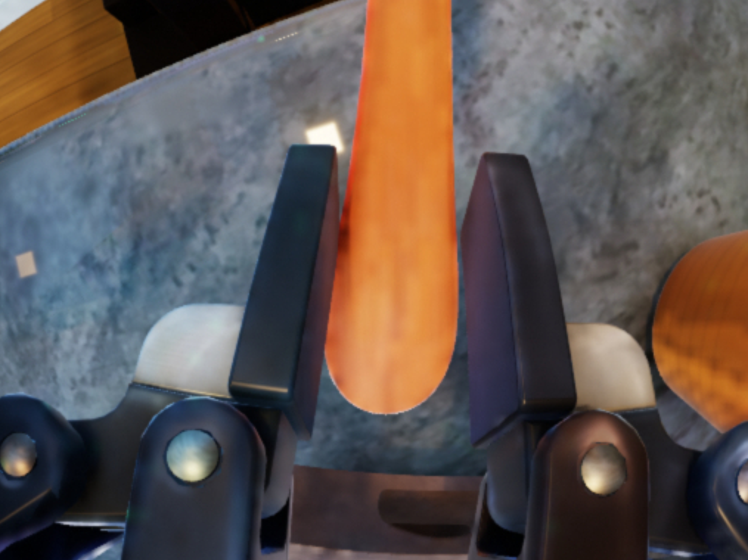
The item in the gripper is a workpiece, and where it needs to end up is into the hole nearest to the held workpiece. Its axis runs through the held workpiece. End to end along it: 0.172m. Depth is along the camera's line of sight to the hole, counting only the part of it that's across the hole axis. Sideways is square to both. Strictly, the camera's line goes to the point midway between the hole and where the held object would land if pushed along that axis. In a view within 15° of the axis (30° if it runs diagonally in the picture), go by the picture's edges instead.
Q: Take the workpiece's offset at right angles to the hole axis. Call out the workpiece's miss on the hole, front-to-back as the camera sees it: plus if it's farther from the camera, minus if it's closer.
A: +4 mm

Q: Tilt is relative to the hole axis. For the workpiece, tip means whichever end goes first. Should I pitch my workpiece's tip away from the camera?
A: Yes.

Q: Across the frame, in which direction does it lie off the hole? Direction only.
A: left

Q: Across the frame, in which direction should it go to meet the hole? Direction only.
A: right
